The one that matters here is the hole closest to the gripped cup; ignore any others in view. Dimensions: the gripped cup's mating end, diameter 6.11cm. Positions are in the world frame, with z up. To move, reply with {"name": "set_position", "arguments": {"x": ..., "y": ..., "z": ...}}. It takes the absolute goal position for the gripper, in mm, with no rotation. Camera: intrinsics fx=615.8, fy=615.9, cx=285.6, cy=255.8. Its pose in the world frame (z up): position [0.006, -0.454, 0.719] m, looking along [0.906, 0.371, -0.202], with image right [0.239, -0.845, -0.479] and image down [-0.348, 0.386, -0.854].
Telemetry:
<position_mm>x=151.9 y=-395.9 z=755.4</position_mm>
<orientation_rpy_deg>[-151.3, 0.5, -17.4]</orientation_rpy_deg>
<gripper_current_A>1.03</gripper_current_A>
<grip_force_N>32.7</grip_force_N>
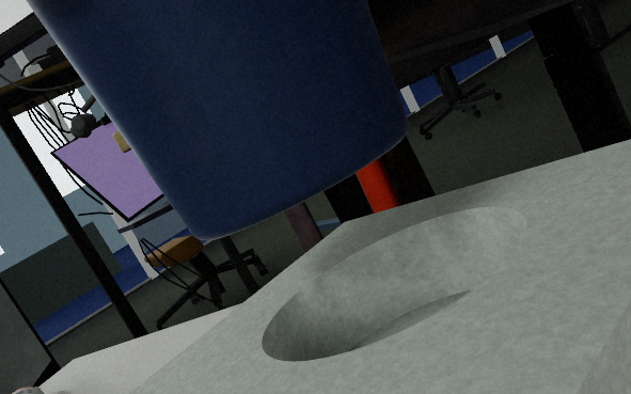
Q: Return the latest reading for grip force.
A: 32.7 N
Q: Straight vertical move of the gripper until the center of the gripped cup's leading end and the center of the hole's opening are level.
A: {"name": "set_position", "arguments": {"x": 151.9, "y": -395.9, "z": 731.3}}
